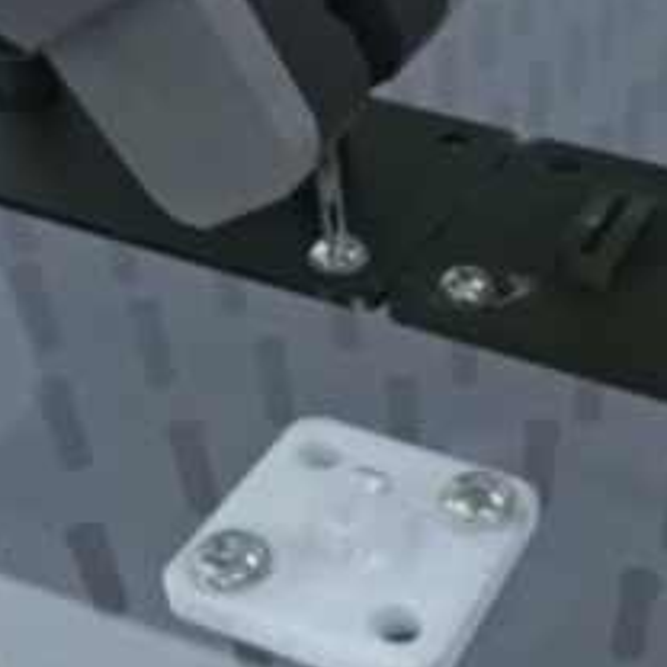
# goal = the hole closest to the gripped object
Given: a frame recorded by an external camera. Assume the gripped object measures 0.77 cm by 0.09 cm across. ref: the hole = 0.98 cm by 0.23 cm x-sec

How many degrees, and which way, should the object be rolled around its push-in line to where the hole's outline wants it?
20° clockwise.

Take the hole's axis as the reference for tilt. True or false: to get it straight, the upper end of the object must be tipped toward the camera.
False

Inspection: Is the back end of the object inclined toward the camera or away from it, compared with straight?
The back end is inclined 5° toward the camera.

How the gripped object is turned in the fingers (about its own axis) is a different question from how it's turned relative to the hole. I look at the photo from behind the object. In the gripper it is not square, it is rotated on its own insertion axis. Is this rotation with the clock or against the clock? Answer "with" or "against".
against

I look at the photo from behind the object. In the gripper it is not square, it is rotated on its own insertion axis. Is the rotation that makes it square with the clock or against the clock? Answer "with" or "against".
with
